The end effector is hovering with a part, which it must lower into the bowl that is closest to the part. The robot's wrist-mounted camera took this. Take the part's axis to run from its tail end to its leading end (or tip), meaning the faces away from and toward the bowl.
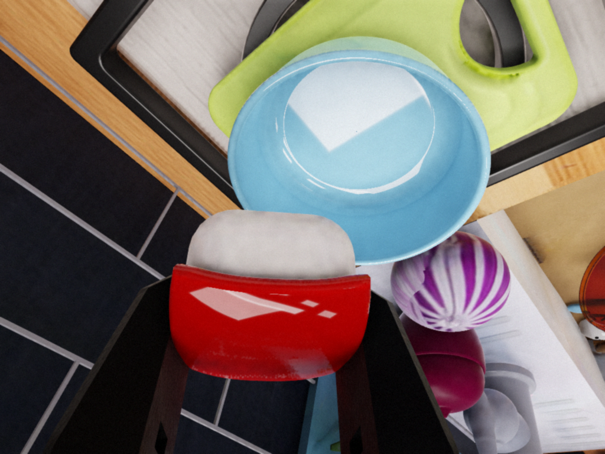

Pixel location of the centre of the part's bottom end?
(270, 256)
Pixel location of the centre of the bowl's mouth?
(351, 183)
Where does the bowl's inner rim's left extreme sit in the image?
(233, 162)
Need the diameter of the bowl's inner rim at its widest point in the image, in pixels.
248
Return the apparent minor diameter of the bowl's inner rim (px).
199
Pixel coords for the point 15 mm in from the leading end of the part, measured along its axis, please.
(267, 314)
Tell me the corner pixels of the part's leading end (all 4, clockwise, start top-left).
(213, 201), (336, 210), (307, 292), (225, 288)
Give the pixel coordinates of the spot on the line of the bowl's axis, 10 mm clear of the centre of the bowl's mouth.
(349, 205)
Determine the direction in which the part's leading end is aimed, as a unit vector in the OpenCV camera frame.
[0.01, -0.86, 0.50]
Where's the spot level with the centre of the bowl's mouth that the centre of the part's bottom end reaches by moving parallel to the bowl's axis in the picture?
(290, 181)
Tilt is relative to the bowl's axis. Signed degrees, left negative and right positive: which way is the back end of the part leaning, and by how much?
+9°
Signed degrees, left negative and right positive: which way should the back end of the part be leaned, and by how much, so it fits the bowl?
-9°
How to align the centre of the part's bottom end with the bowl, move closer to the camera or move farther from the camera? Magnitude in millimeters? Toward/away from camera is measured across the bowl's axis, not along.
3.2 mm closer
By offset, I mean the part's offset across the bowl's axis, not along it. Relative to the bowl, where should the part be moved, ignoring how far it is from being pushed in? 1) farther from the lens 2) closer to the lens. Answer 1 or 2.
2
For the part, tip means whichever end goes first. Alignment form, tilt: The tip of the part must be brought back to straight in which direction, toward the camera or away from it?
The tip must be brought back 14° away from the camera.
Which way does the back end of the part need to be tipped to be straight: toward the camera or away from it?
The back end needs to be tipped toward the camera.
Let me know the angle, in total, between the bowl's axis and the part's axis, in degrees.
17
